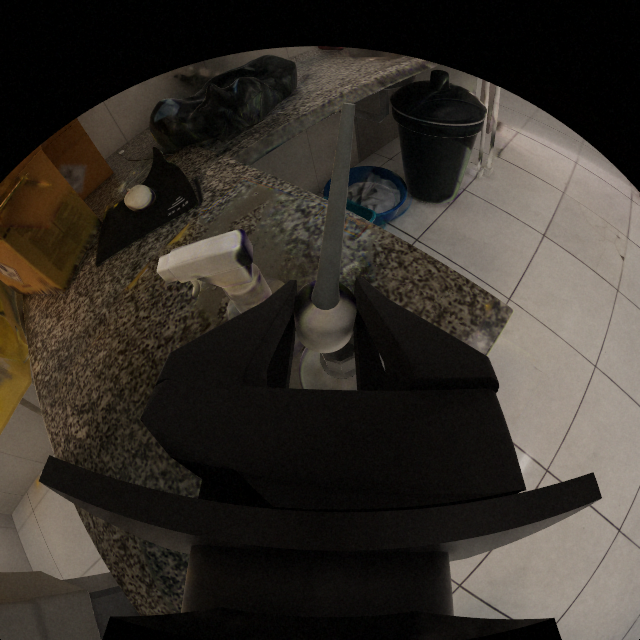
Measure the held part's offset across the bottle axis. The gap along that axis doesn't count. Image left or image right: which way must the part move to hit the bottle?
Image right
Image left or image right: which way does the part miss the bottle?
Image left
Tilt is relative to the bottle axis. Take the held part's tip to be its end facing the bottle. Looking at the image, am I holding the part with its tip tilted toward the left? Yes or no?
Yes
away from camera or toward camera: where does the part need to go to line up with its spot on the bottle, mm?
toward camera, 2.7 mm
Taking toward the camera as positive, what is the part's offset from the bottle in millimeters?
-2.7 mm
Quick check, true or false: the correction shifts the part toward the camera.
True
